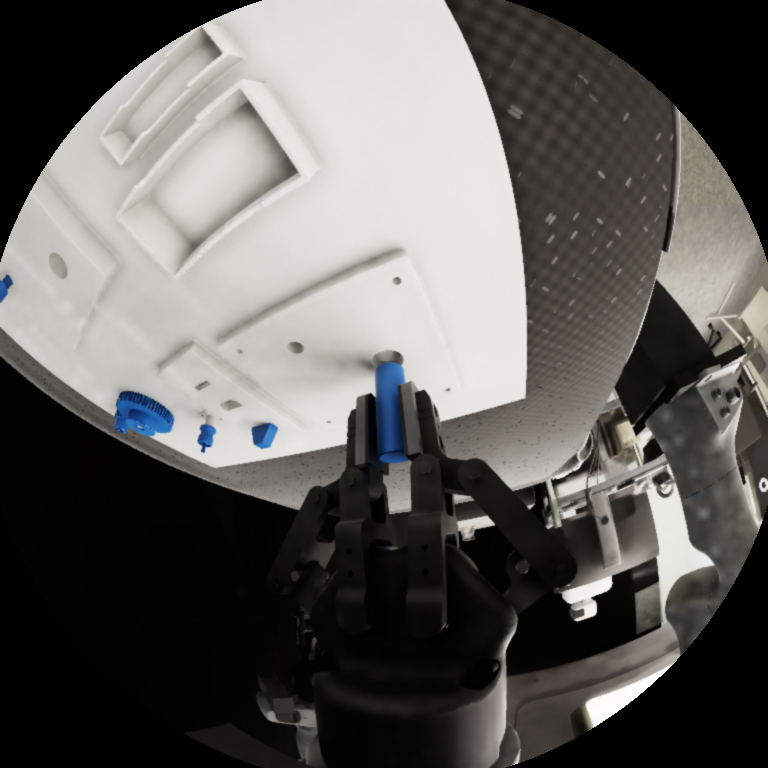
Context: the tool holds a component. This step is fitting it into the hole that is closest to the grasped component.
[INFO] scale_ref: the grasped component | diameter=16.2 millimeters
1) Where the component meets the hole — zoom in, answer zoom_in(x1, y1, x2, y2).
zoom_in(290, 300, 440, 450)
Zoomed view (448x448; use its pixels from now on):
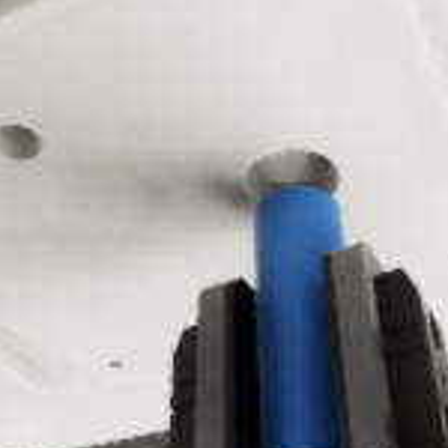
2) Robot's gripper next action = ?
Shift the component 0.004 m to the near side. Then slide it straight in.
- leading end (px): (296, 212)
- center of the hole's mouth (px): (291, 182)
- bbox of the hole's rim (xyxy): [244, 150, 338, 211]
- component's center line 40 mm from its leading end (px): (312, 416)
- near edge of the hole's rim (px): (288, 150)
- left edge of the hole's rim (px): (243, 186)
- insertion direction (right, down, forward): [-0.06, -0.82, 0.57]
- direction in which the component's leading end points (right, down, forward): [-0.05, -0.82, 0.57]
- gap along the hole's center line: 0.004 m
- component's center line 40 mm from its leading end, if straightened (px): (313, 416)
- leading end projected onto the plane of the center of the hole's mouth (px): (295, 195)
